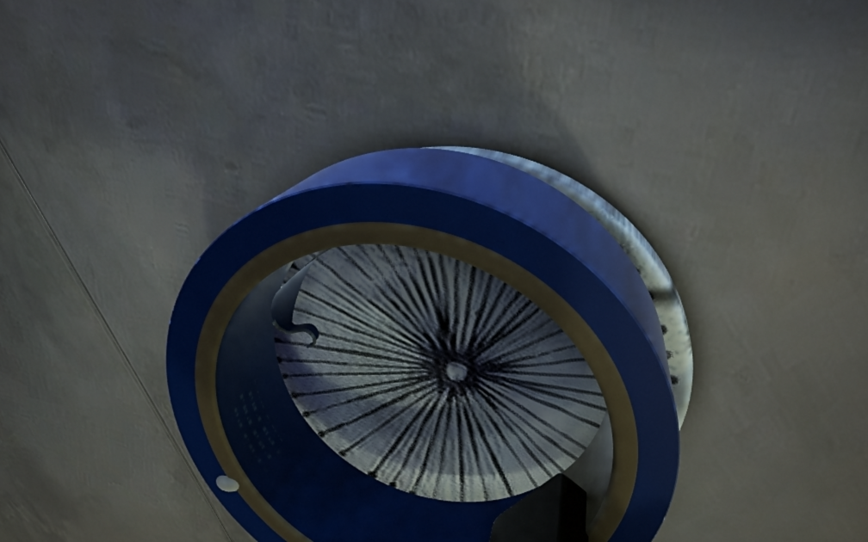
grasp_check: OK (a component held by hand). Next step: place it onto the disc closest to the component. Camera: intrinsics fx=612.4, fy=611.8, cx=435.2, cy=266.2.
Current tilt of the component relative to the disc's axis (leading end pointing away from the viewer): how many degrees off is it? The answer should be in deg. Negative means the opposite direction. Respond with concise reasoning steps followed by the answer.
Leading end at (431,366)
20 mm back along its center line: (405,423)
If it were straight, that would be at (403,427)
The difference has a component of 4.6 px toward the viewer
At about 3.91 px/mm, that's 4.6 / 3.91 = 1.2 mm
Its back end leans asin(1.2 / 20) = 3° that way, so its leading end points away from the viewer
Answer: 3

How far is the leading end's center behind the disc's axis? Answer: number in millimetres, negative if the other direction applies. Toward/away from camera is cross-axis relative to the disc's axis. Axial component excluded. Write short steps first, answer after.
Leading end at (431,366), disc at (455,369)
Gap along the axis ≈ 11.1 mm
Pushed straight on, it lands at (444,339)
Its miss has a component of 23.1 px toward the viewer
Scale that way ≈ 3.42 px/mm
Offset = 23.1 / 3.42 = 6.8 mm
Answer: -6.8

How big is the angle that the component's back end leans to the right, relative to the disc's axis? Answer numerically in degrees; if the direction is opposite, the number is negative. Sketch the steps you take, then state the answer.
Leading end at (431,366)
20 mm back along its center line: (405,423)
If it were straight, that would be at (403,427)
The difference has a component of 0.2 px to the right
At about 5.34 px/mm, that's 0.2 / 5.34 = 0.0 mm
Its back end leans asin(0.0 / 20) = 0° that way
Answer: 0

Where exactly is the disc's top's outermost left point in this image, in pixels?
(258,281)

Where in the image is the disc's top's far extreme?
(395,504)

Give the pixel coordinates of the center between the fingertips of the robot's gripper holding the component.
(571,533)
